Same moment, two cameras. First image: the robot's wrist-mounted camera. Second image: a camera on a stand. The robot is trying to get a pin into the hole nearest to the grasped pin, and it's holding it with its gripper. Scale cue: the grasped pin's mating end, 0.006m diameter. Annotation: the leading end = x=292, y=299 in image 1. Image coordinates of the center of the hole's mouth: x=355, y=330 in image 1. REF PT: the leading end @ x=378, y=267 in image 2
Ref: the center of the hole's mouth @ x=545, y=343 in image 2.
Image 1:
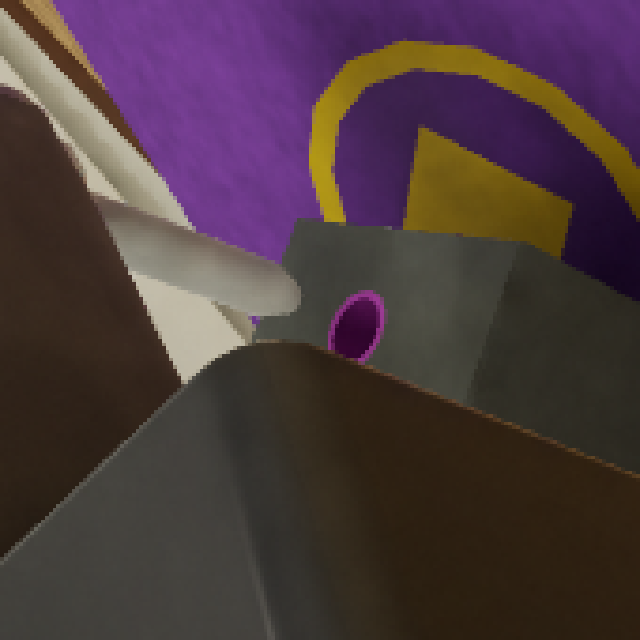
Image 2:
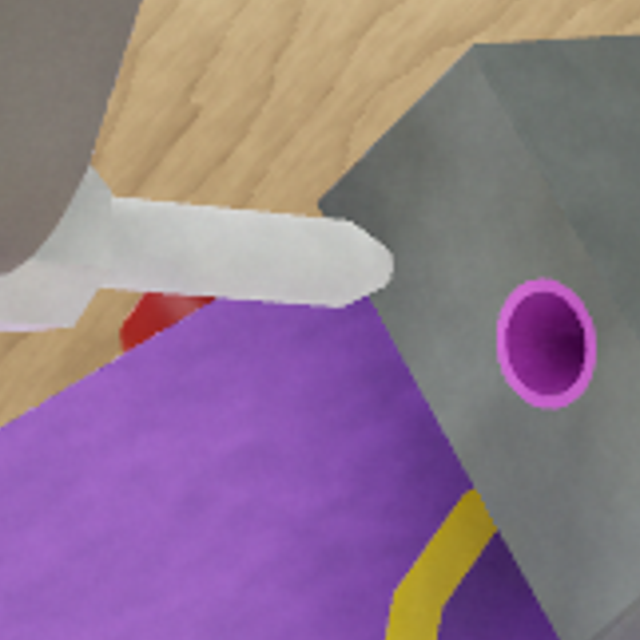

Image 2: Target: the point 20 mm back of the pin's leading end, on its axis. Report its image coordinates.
x=177, y=248
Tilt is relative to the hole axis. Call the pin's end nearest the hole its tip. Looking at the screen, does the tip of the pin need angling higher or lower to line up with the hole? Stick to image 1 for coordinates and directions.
Lower
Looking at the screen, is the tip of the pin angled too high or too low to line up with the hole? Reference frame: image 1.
Too high
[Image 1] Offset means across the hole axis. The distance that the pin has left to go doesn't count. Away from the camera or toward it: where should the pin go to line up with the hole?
Away from it
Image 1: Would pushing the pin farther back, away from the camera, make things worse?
No
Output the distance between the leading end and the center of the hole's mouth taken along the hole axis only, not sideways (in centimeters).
1.4
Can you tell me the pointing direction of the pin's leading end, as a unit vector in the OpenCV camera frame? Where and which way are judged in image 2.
[0.66, 0.06, 0.75]
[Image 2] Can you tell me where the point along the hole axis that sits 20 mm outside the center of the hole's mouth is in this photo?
x=354, y=370
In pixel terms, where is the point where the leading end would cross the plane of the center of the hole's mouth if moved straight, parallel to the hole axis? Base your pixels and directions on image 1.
x=392, y=348
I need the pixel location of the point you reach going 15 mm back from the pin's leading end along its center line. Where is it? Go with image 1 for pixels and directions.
x=182, y=257
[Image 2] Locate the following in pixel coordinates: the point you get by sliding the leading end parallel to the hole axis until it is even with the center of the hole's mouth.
x=508, y=252
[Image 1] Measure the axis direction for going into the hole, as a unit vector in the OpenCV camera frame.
[0.83, 0.44, 0.35]
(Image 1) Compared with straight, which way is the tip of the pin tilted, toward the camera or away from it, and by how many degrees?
Away from the camera, 7°
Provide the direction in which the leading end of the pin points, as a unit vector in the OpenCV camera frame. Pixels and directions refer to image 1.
[0.82, 0.35, 0.46]
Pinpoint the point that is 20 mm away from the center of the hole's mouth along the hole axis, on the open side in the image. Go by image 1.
x=214, y=259
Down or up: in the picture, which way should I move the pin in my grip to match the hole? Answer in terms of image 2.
down
